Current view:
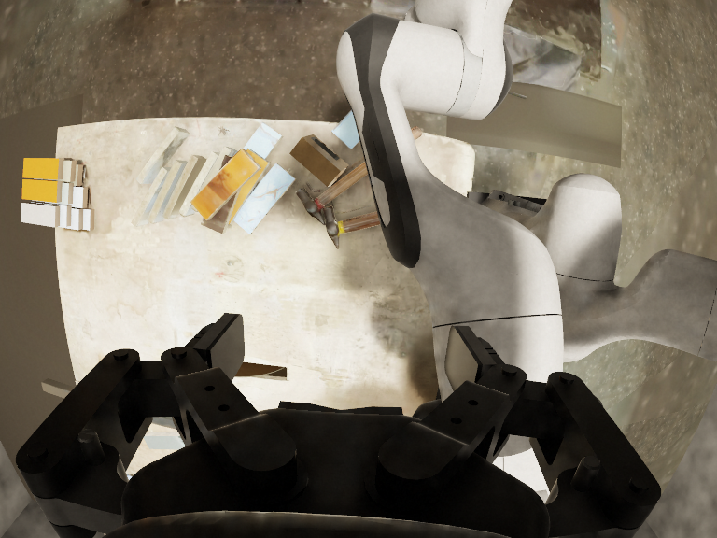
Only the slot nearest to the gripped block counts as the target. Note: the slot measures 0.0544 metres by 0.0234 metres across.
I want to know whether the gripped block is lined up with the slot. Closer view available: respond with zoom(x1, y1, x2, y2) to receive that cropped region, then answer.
zoom(290, 110, 390, 210)
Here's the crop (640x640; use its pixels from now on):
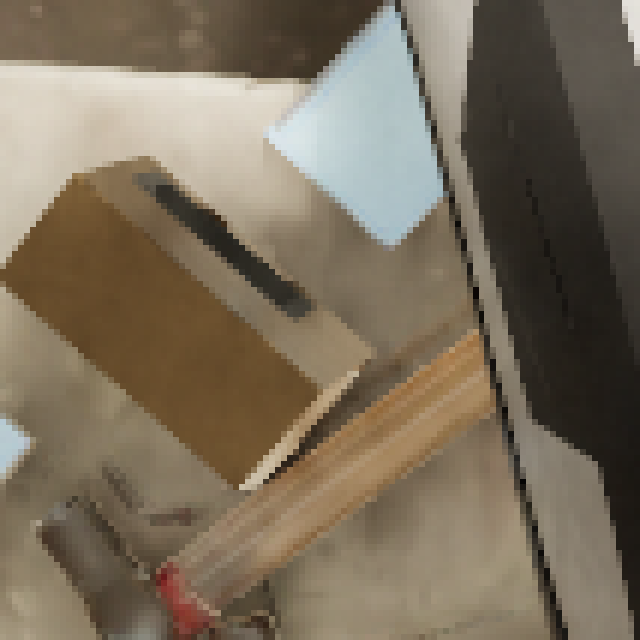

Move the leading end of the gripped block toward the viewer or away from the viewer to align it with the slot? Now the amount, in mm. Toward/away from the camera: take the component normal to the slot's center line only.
Can't tell exactly from this view: somewhere between 27.0 mm toward and 1.0 mm toward. A closer look or another angle would help.

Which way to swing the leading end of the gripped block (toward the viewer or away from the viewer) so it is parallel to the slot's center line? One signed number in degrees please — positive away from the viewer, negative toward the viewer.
-1

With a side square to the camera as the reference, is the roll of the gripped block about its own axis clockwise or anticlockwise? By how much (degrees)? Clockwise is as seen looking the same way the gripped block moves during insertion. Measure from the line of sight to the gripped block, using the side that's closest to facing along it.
5° clockwise
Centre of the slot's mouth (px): [224, 243]
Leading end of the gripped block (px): [333, 189]
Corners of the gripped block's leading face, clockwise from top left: [263, 134], [280, 128], [401, 243], [387, 252]
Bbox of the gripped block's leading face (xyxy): [263, 128, 401, 252]
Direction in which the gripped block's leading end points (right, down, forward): [-0.67, 0.59, 0.45]
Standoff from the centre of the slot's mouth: 32.4 mm
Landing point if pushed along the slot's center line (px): [264, 269]
